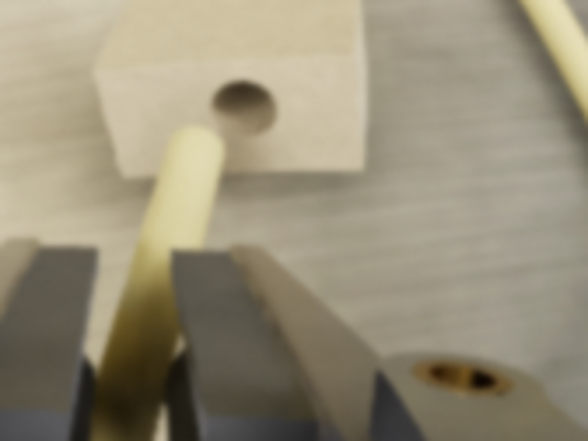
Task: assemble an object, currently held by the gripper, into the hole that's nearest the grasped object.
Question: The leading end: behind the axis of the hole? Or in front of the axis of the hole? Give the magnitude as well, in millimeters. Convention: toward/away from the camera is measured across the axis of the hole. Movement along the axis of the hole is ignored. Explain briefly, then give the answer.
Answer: Leading end at (197, 147), hole at (244, 109)
Gap along the axis ≈ 9.4 mm
Pushed straight in, it lands at (205, 117)
Its miss has a component of 17.6 px away from the viewer
Scale that way ≈ 4.82 px/mm
Offset = 17.6 / 4.82 = 3.7 mm
So: Behind, 3.7 mm

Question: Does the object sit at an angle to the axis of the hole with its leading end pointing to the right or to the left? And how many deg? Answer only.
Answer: 0 degrees

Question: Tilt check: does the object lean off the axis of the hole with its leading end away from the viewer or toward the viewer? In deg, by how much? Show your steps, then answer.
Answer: Leading end at (197, 147)
50 mm back along its center line: (131, 384)
If it were straight, that would be at (135, 369)
The difference has a component of 16.7 px away from the viewer
At about 5.0 px/mm, that's 16.7 / 5.0 = 3.3 mm
Its rear end leans asin(3.3 / 50) = 4° that way, so its leading end points toward the viewer
So: Toward, 4 degrees

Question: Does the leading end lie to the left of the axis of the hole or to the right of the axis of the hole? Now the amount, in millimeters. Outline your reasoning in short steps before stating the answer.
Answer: Leading end at (197, 147), hole at (244, 109)
Gap along the axis ≈ 9.4 mm
Pushed straight in, it lands at (205, 117)
Its miss has a component of 35.4 px to the left
Scale that way ≈ 5.9 px/mm
Offset = 35.4 / 5.9 = 6.0 mm
So: Left, 6.0 mm

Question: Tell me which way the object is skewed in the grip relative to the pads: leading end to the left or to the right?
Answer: Right
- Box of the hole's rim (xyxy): [211, 80, 277, 136]
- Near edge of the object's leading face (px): (202, 125)
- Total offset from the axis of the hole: 7.0 mm
